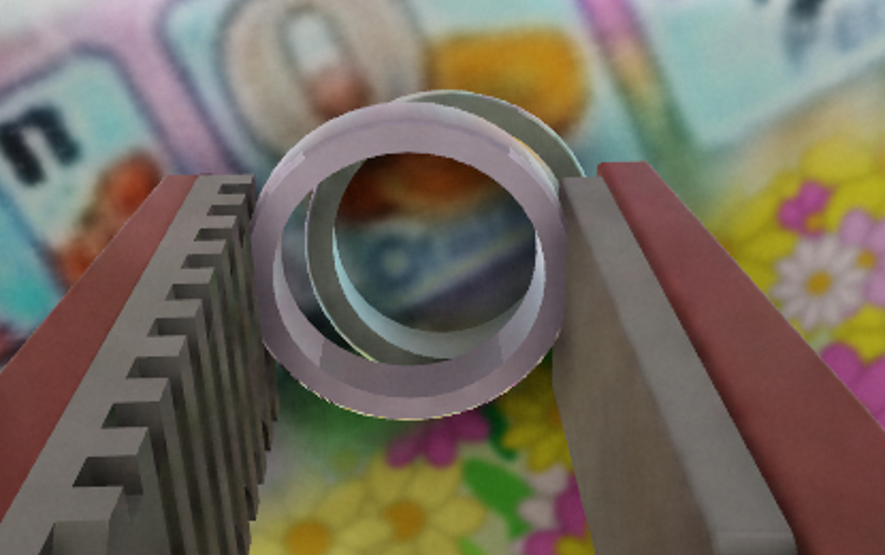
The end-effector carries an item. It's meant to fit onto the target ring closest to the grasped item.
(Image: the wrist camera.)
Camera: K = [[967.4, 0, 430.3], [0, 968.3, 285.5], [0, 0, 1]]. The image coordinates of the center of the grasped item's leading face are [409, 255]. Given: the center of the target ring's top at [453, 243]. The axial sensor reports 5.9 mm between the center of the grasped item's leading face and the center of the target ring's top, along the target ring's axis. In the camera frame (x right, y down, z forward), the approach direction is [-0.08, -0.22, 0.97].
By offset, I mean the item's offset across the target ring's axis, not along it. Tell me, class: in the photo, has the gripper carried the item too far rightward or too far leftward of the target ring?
It has carried it too far leftward.
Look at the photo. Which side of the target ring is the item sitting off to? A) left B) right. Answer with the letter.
A
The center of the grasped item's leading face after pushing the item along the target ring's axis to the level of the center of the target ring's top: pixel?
[405, 241]
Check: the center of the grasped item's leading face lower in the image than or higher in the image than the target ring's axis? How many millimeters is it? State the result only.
0 mm
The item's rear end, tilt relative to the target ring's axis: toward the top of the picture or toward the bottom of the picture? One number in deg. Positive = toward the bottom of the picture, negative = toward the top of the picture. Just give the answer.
13
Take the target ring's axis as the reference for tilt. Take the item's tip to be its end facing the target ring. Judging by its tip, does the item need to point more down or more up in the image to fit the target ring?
down
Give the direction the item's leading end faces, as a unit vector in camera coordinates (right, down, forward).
[-0.02, -0.43, 0.90]
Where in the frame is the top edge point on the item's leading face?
[408, 99]
